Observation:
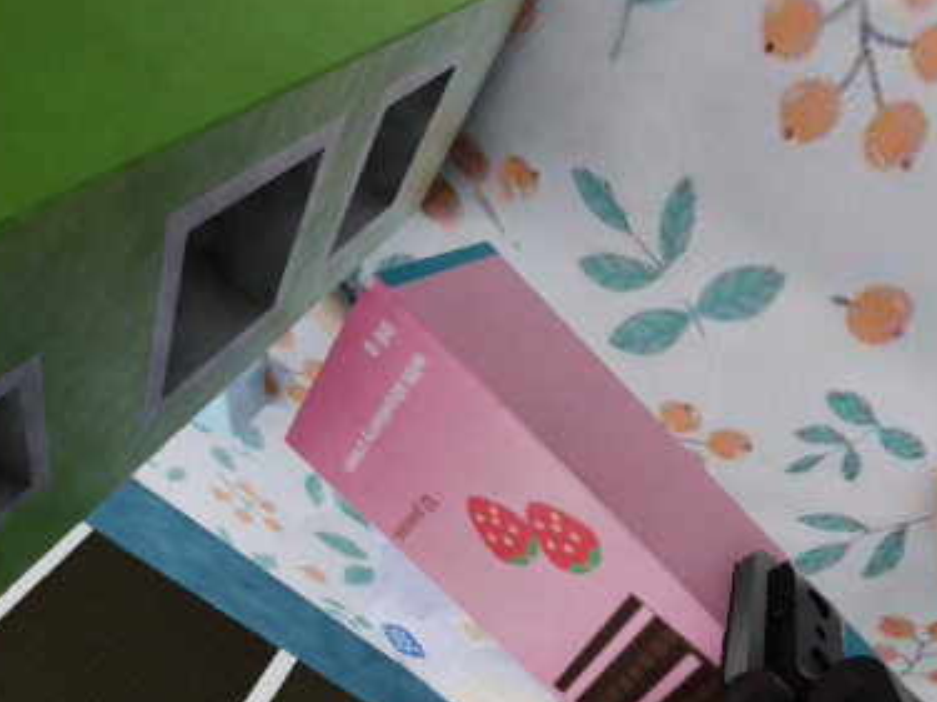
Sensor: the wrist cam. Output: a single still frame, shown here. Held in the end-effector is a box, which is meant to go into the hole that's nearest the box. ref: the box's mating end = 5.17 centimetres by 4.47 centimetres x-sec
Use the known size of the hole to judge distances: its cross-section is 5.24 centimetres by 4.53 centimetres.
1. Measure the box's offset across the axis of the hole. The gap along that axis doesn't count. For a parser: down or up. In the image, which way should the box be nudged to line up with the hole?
down
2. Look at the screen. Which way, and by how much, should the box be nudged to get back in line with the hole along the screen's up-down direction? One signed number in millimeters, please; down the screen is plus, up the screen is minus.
+8.4 mm
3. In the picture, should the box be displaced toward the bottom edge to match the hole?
Yes
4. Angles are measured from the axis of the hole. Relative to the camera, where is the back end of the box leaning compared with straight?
Toward the camera
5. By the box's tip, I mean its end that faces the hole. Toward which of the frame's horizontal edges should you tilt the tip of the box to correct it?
Toward the bottom edge
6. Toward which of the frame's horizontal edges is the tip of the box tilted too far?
Toward the top edge
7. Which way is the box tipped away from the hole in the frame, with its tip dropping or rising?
rising
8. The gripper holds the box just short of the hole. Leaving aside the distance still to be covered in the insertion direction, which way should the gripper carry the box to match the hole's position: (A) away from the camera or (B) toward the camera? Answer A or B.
A
